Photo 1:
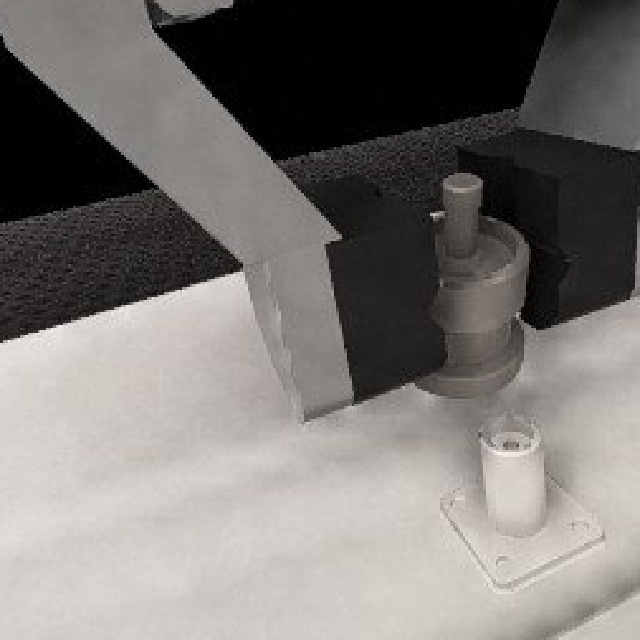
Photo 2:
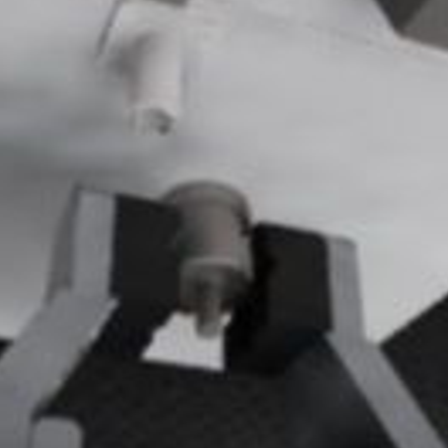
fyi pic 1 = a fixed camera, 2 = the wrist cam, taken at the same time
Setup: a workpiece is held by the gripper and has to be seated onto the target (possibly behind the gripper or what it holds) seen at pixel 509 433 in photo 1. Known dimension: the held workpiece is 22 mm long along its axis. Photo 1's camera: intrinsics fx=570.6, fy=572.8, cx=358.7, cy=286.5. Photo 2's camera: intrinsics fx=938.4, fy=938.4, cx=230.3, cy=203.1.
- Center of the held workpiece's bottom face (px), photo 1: (457, 353)
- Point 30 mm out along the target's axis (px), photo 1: (491, 226)
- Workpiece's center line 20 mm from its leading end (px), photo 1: (461, 201)
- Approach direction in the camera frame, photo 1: [0.18, 0.90, 0.41]
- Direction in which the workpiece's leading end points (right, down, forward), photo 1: [0.08, 0.80, 0.60]
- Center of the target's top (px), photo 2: (152, 120)
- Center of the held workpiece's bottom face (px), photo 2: (201, 212)
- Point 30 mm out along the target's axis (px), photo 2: (142, 289)
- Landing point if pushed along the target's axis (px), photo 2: (203, 121)
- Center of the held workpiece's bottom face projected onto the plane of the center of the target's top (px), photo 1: (471, 466)
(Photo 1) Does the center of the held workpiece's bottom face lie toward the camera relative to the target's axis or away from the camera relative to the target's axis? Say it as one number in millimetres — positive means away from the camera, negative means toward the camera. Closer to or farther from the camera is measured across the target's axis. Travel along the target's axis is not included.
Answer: -6
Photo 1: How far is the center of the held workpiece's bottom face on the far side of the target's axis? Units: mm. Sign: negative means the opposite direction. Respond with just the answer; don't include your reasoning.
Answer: -6
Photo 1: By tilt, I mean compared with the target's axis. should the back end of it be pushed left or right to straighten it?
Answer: left
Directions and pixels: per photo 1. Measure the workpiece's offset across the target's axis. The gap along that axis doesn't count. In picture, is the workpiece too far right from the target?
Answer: No
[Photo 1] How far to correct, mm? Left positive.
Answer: -5 mm
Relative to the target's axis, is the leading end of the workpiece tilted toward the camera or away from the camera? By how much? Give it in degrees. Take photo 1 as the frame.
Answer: Away, 11.7 deg
